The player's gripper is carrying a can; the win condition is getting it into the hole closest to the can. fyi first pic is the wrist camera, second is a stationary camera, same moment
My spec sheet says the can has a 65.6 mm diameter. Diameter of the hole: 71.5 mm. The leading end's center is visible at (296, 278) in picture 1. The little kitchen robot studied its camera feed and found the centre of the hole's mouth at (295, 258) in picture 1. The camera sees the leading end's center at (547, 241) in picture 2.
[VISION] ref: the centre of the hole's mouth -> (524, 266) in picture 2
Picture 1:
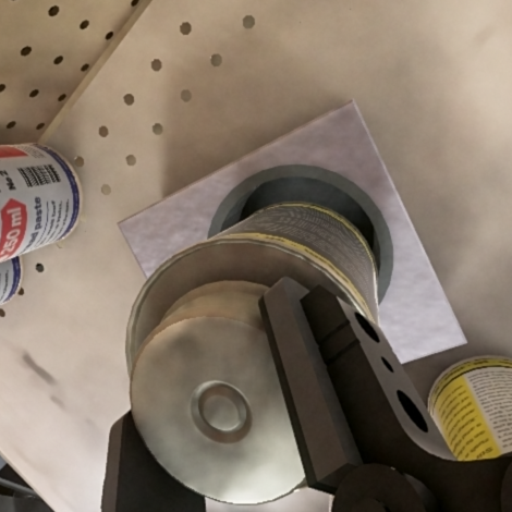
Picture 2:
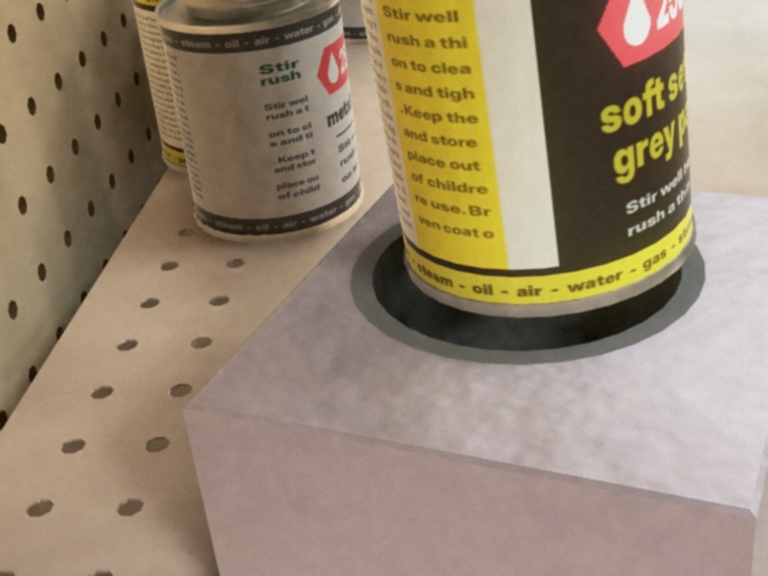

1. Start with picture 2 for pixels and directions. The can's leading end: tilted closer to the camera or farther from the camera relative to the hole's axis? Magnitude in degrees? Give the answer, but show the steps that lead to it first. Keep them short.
If it were straight, the can would be seen about 62° from end-on
It's seen about 62° from end-on
Its back end leans 62 - 62 = 0°
Answer: 0°
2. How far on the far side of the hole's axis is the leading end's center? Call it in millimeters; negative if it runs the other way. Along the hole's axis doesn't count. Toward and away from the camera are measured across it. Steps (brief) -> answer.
Picture 2: leading end at (547, 241), hole at (524, 266)
Picture 1: leading end at (296, 278), hole at (295, 258)
Let g be the gap along the axis, d the offset away from picture 2's camera, and s the offset to the right in picture 2
s ≈ 5.5 mm
In picture 2 it looks 5.6 mm out along the axis: 0.87 g + 0.49 d - 0.01 s = 5.6
In picture 1 it looks 7.7 mm out along the axis: 0.31 g - 0.85 d + 0.43 s = 7.7
Solving: g = 8.3 mm, d = -3.2 mm
Answer: -3.2
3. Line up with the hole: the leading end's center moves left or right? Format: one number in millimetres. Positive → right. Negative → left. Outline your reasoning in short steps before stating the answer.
Leading end at (547, 241), hole at (524, 266)
Gap along the axis ≈ 8.3 mm
Pushed straight in, it lands at (548, 273)
Its miss has a component of 23.9 px right
Scale that way ≈ 4.33 px/mm
Offset = 23.9 / 4.33 = 5.5 mm
Answer: -5.5
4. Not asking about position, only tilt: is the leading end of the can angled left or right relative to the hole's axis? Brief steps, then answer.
Leading end at (547, 241)
50 mm back along its center line: (523, 28)
If it were straight, that would be at (541, 26)
The difference has a component of 18.3 px left
At about 4.89 px/mm, that's 18.3 / 4.89 = 3.7 mm
Its back end leans asin(3.7 / 50) = 4° that way, so its leading end points right
Answer: Right
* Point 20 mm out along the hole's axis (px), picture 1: (289, 272)
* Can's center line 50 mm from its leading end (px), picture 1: (271, 323)
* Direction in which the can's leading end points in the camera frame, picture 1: [0.28, -0.15, 0.95]
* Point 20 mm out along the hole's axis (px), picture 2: (521, 189)
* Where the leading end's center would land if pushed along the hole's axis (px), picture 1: (298, 271)
